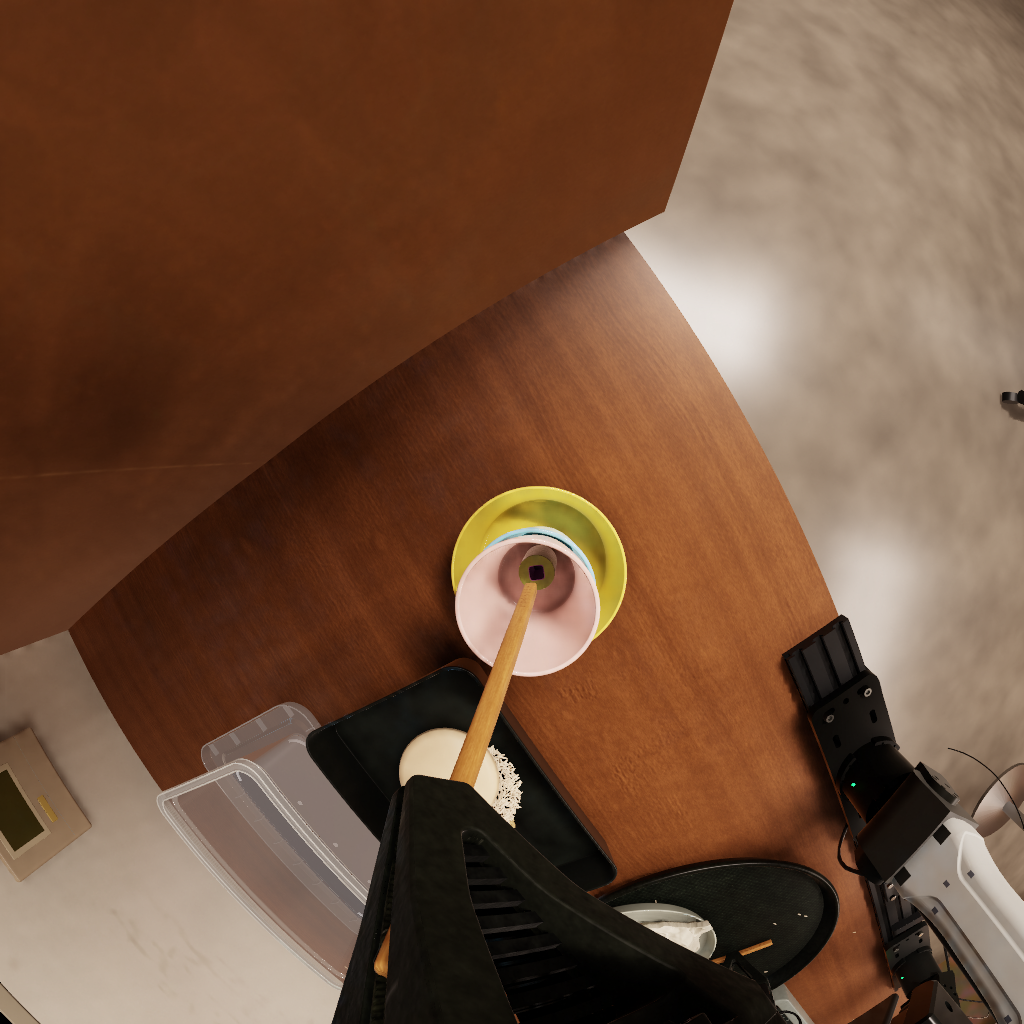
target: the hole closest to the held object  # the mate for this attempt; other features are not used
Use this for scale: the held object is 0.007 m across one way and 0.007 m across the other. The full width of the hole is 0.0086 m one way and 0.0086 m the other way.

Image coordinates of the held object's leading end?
(530, 588)
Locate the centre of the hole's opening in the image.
(536, 572)
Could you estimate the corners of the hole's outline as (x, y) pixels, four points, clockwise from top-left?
(528, 566), (542, 565), (544, 578), (530, 580)
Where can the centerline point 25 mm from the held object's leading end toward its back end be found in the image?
(526, 600)
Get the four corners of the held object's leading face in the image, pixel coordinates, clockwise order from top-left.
(524, 582), (536, 582), (537, 594), (525, 594)
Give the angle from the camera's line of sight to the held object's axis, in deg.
16°
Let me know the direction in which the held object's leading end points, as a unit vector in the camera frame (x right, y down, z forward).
[0.12, -0.11, 0.99]
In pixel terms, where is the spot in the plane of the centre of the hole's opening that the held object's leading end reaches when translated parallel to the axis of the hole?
(533, 579)
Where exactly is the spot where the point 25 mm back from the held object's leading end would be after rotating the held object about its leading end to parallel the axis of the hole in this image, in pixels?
(526, 600)
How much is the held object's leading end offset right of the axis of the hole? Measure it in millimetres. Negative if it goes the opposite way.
-1.6
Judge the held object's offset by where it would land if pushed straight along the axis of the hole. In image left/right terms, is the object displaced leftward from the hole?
Yes
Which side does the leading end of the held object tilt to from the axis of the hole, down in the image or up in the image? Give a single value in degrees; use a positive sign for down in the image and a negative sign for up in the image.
0
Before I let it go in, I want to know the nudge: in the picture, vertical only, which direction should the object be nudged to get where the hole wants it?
Up
